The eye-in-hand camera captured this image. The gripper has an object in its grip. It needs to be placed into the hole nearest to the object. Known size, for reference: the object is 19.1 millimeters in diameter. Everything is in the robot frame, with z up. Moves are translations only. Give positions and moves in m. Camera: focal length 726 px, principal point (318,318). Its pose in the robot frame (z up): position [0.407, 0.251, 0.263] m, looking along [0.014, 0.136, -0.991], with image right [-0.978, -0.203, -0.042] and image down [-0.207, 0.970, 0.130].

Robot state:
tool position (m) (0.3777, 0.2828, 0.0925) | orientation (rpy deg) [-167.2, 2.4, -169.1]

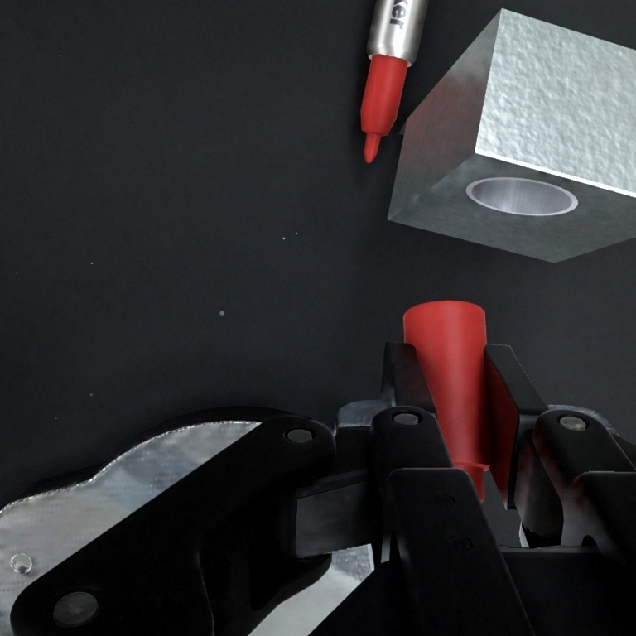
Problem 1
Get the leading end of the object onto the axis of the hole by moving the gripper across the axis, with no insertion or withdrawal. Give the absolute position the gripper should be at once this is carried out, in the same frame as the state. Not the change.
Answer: (0.3659, 0.2812, 0.0983)

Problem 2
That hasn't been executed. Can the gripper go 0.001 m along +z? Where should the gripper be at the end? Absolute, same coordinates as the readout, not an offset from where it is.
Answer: (0.3777, 0.2828, 0.0935)
